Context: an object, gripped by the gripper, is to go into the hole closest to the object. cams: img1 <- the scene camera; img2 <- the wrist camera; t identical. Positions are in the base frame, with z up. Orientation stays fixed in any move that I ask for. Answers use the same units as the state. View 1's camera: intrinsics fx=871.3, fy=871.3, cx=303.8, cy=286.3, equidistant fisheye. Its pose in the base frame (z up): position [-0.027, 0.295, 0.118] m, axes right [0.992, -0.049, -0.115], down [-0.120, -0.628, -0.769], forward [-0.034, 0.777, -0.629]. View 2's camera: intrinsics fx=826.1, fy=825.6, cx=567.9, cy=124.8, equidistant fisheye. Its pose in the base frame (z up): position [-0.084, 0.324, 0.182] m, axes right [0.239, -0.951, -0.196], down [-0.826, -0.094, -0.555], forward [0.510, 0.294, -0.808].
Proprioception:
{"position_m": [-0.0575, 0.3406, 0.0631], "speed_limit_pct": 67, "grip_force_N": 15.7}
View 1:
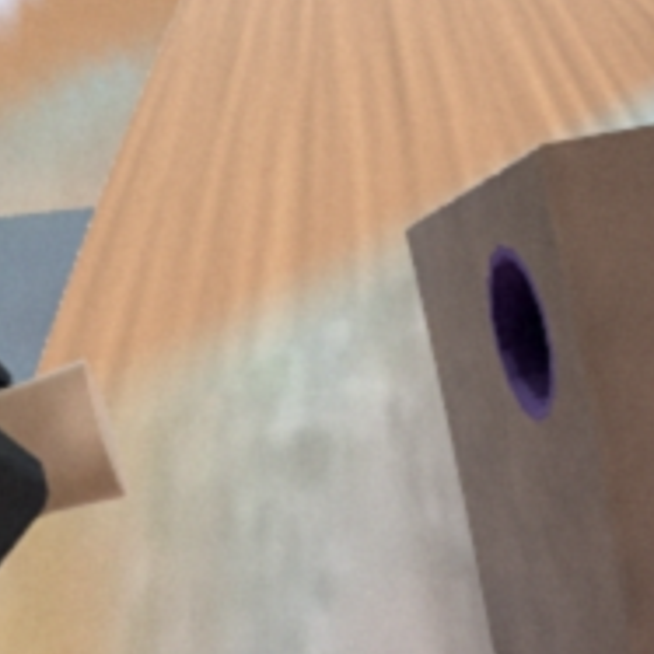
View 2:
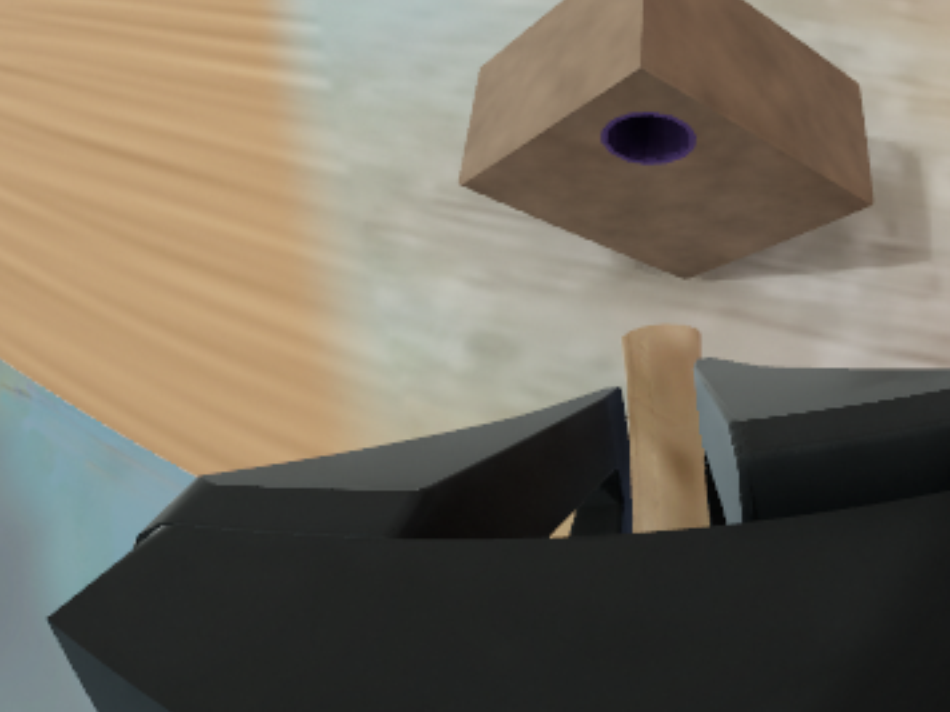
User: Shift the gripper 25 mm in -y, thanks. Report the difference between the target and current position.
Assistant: [0.0000, -0.0250, 0.0000]
